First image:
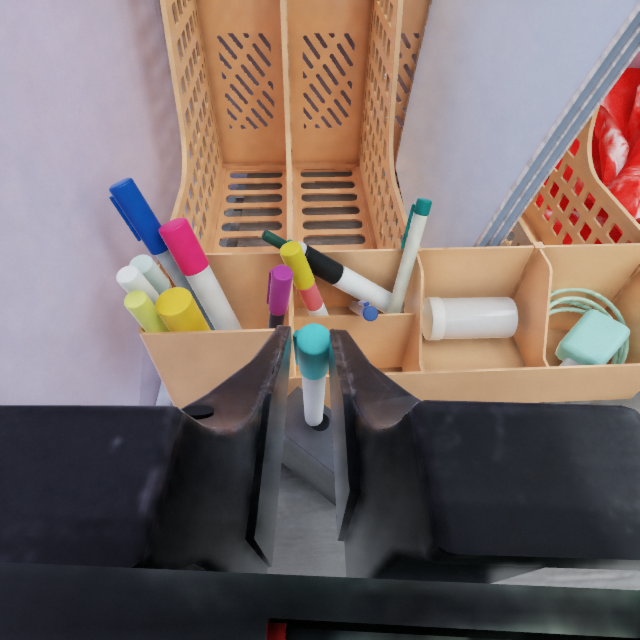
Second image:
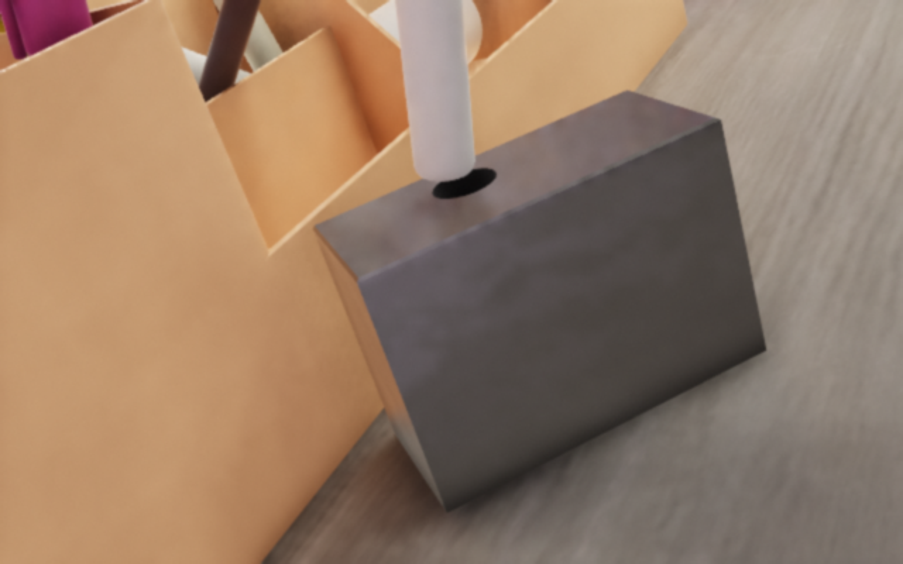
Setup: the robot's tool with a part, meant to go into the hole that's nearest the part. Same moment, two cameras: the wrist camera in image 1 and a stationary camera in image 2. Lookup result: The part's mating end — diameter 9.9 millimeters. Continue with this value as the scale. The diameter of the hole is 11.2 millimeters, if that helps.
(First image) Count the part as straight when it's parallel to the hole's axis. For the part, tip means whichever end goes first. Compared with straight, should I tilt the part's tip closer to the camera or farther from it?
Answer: Closer to the camera.
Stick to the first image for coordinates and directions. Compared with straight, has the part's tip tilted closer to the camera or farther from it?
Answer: Farther from the camera.
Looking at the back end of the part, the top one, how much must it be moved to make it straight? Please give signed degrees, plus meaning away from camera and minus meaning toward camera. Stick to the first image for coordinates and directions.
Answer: +14°
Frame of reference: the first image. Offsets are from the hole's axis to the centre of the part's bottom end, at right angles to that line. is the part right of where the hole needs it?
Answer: no
